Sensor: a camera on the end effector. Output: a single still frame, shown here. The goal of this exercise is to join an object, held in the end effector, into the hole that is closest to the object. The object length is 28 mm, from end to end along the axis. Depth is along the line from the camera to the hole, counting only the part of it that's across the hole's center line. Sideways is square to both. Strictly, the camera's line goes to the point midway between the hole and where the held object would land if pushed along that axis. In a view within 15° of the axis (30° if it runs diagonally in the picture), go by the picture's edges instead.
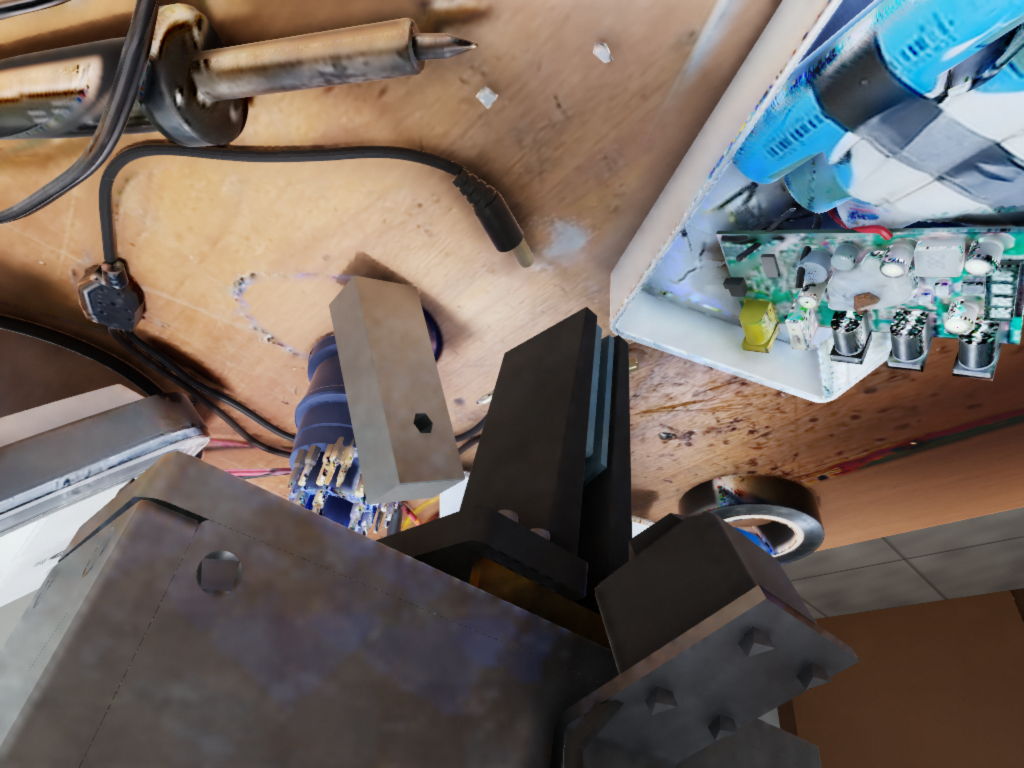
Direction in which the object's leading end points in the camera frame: [-0.68, 0.35, 0.64]
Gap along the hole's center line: 21.4 mm
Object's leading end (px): (477, 403)
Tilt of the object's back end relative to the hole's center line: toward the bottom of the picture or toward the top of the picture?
Down
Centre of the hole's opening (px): (423, 423)
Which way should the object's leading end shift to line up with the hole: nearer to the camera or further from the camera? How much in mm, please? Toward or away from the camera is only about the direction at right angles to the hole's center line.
Nearer, 3.5 mm
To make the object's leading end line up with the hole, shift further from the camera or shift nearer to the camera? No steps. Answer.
Nearer
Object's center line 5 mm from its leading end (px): (487, 397)
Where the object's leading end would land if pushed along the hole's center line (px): (438, 430)
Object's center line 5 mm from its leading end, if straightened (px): (486, 396)
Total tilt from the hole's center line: 5 deg
